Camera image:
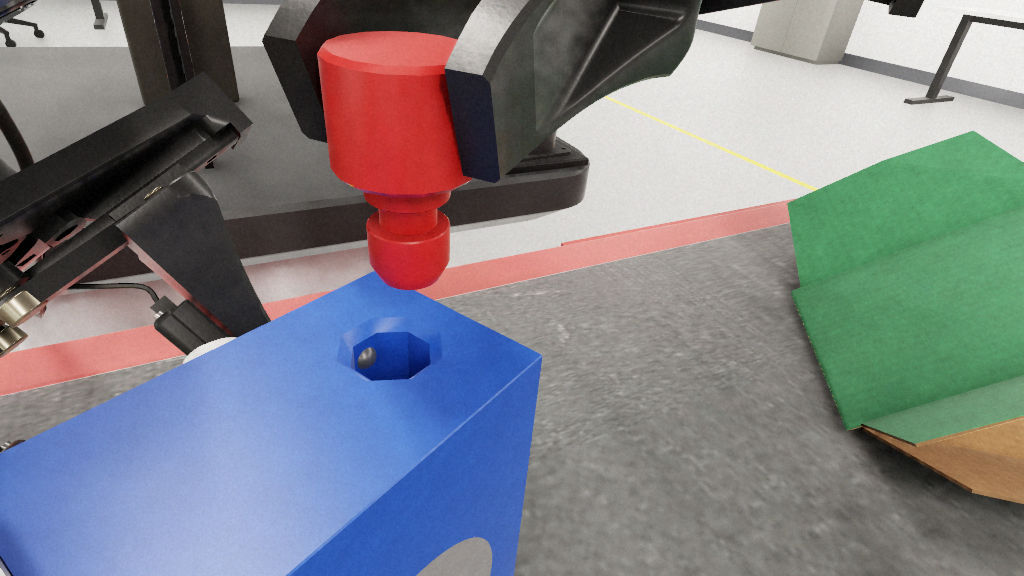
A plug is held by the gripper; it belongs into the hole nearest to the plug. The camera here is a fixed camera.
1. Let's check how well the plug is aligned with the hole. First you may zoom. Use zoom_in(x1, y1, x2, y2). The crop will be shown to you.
zoom_in(100, 0, 650, 550)
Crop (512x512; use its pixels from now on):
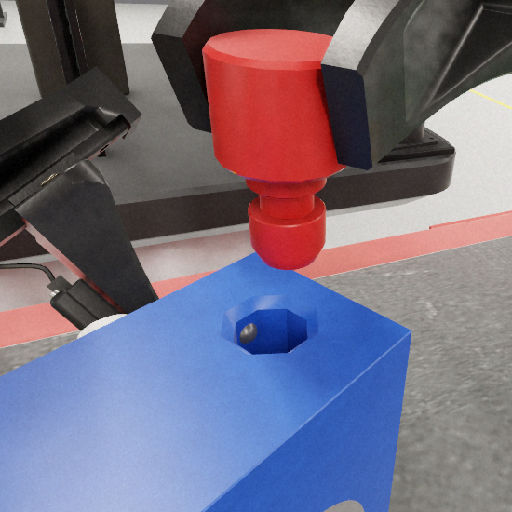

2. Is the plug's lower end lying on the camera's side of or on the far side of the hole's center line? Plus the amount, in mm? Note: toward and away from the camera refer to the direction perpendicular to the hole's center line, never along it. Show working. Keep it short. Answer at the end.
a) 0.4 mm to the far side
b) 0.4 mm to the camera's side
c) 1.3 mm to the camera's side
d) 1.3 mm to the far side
Leading end at (289, 255), hole at (270, 322)
Gap along the axis ≈ 17.7 mm
Pushed straight in, it lands at (290, 318)
Its miss has a component of 3.5 px away from the camera
Scale that way ≈ 2.63 px/mm
Offset = 3.5 / 2.63 = 1.3 mm
Answer: d

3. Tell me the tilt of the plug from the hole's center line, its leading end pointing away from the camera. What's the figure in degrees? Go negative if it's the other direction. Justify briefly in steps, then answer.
If it were straight, the plug would be seen about 59° from end-on
It's seen about 56° from end-on
Its top leans 59 - 56 = 3° towards the camera, so its leading end points away from the camera
Answer: 3
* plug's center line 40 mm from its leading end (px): (282, 67)
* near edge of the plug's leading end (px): (290, 272)
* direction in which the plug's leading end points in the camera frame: [-0.07, 0.82, 0.57]
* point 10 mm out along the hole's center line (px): (269, 288)
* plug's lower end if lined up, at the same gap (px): (267, 258)
